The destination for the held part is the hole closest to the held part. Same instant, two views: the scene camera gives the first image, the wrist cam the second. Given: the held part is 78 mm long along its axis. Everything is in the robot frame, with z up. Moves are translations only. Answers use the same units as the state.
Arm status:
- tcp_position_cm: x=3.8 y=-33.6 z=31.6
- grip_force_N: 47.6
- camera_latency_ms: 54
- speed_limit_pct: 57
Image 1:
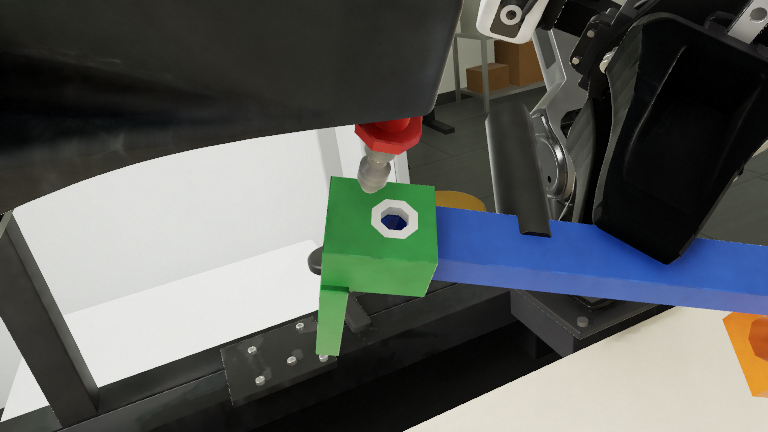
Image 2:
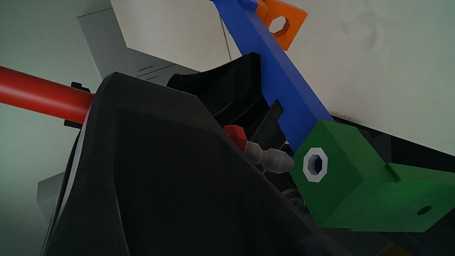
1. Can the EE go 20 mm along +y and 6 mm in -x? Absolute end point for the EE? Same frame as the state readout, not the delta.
x=3.2 y=-31.6 z=31.6
